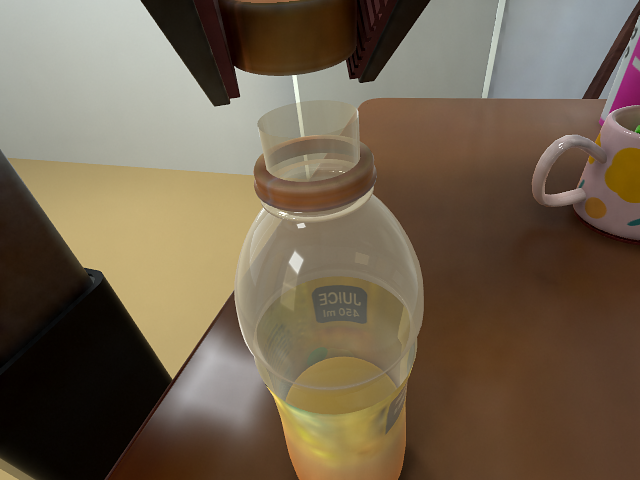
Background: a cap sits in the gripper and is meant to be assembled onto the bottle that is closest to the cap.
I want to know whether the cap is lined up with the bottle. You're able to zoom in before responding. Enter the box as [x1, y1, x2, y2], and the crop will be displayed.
[200, 0, 480, 280]
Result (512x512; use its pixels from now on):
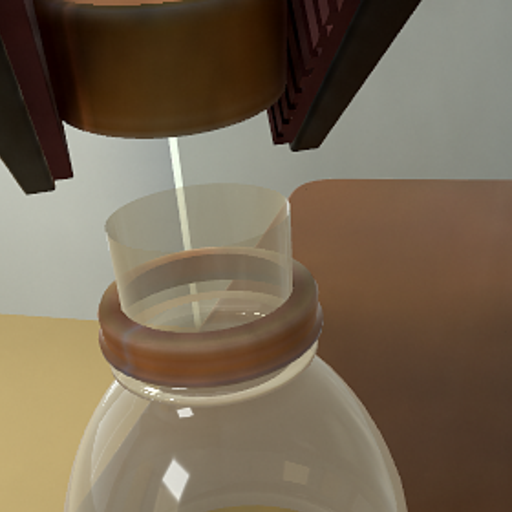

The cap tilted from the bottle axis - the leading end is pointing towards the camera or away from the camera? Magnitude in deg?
9° away

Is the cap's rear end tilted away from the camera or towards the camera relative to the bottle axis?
Towards

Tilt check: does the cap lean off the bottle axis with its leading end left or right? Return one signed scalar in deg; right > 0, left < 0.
-1

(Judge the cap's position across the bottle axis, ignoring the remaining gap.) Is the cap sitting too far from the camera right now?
Yes

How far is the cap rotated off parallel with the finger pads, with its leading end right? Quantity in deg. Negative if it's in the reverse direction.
0

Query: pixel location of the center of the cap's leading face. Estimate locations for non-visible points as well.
[168, 88]

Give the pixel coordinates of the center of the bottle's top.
[206, 288]

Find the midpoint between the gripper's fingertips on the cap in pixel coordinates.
[161, 87]

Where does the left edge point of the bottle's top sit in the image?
[96, 302]

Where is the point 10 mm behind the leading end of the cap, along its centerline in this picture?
[159, 4]

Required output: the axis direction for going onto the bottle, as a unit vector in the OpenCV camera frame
[0.10, 0.78, 0.62]

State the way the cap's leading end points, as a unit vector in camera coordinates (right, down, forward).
[0.06, 0.67, 0.74]

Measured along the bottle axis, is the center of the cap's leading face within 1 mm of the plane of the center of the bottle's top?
No

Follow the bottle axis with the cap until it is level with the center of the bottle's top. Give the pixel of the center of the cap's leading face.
[191, 263]
